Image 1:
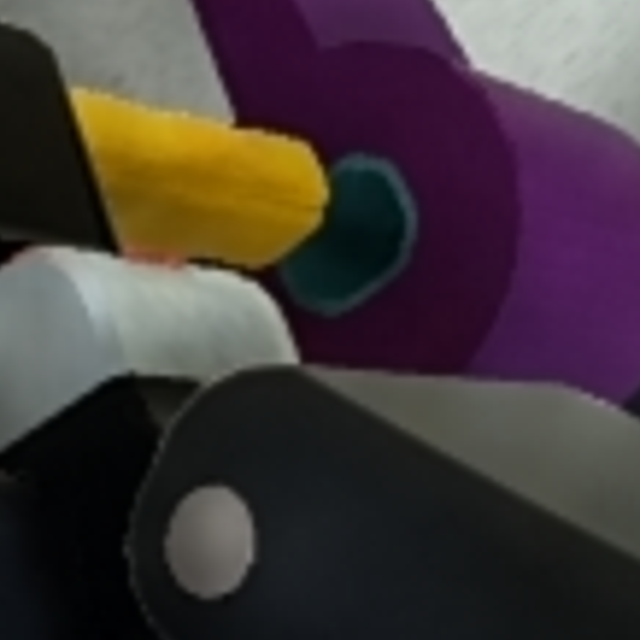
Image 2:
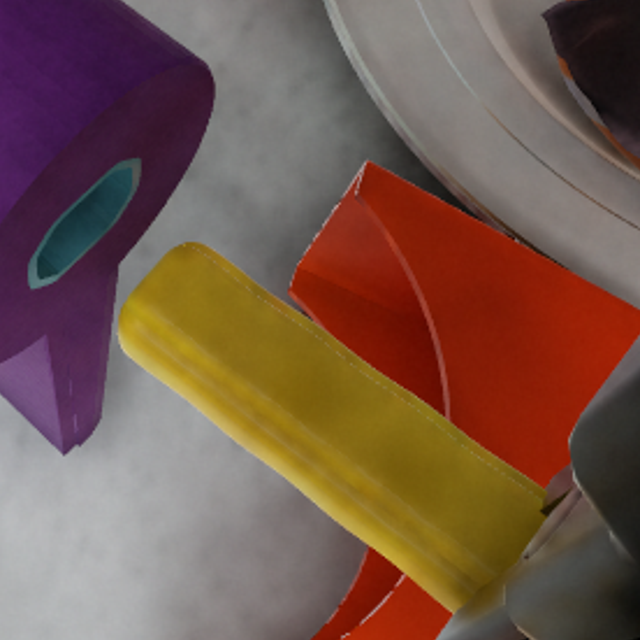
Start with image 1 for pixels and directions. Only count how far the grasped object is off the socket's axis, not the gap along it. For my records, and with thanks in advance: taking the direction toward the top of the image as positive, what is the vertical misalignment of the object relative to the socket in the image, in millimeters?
+2 mm
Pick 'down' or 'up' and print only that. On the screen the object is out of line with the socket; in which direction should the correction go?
down
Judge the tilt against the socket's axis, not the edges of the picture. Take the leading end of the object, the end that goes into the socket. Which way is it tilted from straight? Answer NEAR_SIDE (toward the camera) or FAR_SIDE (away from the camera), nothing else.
NEAR_SIDE
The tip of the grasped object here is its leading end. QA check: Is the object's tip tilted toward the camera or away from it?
The tip is tilted 3° toward the camera.
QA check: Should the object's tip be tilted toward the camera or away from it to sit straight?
The tip should be tilted 3° away from the camera.
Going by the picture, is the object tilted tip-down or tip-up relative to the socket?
tip-up
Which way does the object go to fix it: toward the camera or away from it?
Toward the camera, 2 mm.
